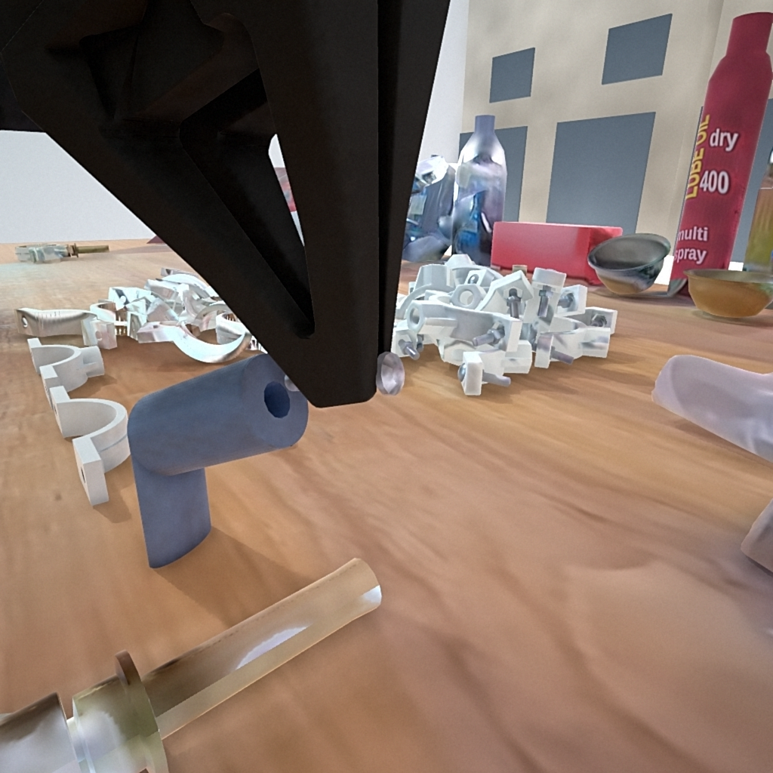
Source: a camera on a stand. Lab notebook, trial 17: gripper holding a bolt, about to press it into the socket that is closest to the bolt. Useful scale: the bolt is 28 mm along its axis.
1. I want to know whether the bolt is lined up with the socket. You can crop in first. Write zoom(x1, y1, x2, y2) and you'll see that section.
zoom(200, 240, 450, 490)
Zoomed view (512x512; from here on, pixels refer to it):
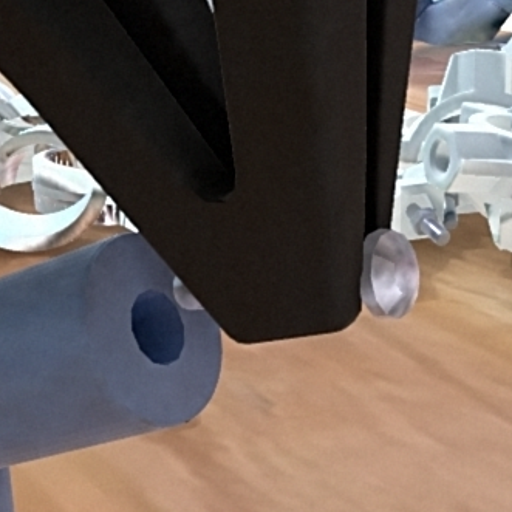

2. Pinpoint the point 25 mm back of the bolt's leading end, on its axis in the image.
x=381, y=276

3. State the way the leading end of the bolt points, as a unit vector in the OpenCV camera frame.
[-0.83, 0.04, 0.55]

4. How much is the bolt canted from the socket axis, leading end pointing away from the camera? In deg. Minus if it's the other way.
6

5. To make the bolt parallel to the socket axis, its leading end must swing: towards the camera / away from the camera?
Towards

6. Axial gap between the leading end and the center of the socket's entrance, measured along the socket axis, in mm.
9 mm

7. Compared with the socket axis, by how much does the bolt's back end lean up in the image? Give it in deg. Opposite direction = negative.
-10

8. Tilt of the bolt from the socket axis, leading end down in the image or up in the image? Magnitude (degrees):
Up, 10°

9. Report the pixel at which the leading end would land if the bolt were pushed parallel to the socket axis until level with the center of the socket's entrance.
x=130, y=306

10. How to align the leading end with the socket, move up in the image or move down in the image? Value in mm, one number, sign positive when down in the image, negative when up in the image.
3

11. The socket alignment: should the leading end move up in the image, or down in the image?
Down

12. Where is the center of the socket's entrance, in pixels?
x=158, y=327

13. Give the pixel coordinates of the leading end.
x=188, y=288

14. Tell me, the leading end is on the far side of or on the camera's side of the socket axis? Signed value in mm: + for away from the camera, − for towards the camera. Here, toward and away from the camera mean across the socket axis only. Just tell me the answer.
-4

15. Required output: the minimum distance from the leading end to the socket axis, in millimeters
5 mm
